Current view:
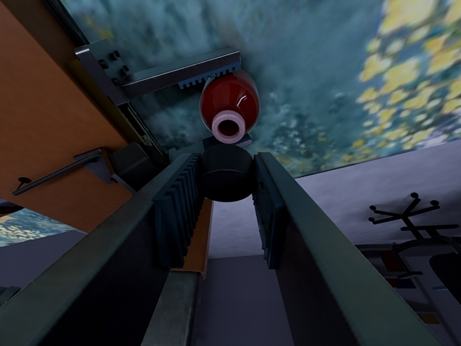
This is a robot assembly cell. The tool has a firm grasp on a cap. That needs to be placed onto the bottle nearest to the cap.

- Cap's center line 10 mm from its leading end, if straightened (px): (225, 180)

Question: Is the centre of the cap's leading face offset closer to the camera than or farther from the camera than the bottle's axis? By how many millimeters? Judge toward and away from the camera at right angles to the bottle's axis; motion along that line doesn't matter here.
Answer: Closer, 4.1 mm

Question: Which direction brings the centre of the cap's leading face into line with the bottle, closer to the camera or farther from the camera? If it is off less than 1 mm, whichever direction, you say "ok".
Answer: Farther
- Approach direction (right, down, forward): [0.03, -0.75, 0.66]
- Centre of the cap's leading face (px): (226, 164)
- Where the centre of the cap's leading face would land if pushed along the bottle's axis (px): (228, 125)

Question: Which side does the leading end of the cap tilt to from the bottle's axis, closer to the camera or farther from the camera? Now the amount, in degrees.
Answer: Closer, 2 deg
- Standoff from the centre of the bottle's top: 34.3 mm
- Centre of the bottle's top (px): (228, 130)
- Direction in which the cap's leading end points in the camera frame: [0.01, -0.78, 0.63]
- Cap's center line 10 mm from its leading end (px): (225, 181)
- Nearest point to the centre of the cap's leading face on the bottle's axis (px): (225, 170)
